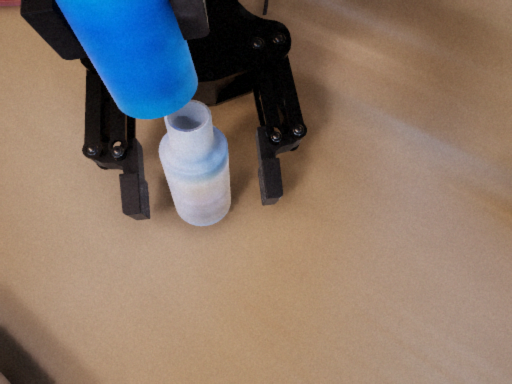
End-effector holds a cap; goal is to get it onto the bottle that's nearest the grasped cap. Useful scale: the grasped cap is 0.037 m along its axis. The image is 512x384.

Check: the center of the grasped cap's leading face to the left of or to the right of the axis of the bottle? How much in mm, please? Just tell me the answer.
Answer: Left, 8 mm

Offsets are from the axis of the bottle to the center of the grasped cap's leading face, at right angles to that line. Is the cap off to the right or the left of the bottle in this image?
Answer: The left

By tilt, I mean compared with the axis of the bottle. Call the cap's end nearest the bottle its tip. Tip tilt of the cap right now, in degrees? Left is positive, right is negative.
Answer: -7°

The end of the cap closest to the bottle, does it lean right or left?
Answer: It leans right.

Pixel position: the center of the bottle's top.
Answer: (187, 116)

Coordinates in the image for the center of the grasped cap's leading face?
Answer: (156, 87)

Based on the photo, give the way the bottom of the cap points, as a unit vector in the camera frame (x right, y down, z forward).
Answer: [0.10, 0.52, 0.85]

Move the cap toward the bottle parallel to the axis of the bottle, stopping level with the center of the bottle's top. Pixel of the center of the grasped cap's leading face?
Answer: (164, 118)

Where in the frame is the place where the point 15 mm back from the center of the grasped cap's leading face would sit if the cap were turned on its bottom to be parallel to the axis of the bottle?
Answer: (145, 45)

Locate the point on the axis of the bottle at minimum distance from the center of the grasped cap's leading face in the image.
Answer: (182, 84)
